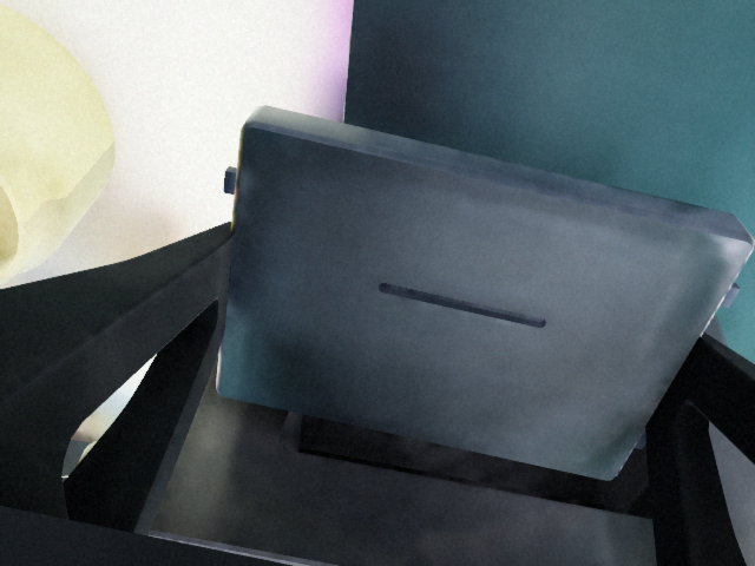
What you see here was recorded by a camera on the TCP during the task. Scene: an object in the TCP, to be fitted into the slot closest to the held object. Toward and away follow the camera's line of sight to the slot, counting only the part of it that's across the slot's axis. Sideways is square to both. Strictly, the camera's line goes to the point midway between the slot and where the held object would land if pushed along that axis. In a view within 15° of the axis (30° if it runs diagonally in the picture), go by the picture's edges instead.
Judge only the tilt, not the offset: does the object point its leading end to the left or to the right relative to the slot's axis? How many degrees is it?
1° left
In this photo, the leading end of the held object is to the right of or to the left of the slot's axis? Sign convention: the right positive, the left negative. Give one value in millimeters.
-17
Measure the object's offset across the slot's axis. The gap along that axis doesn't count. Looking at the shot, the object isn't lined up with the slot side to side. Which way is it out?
Left
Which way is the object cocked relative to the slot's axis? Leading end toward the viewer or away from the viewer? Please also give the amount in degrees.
8° toward
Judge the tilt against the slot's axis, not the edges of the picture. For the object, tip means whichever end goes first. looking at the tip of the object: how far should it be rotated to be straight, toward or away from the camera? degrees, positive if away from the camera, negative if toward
+8°
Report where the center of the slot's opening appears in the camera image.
[494, 443]
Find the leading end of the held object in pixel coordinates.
[417, 411]
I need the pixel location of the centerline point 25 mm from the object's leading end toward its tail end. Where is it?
[450, 313]
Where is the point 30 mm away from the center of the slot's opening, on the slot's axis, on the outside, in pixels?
[537, 345]
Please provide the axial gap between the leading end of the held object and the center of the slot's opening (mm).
6
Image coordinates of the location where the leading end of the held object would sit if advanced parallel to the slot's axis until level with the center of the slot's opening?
[412, 430]
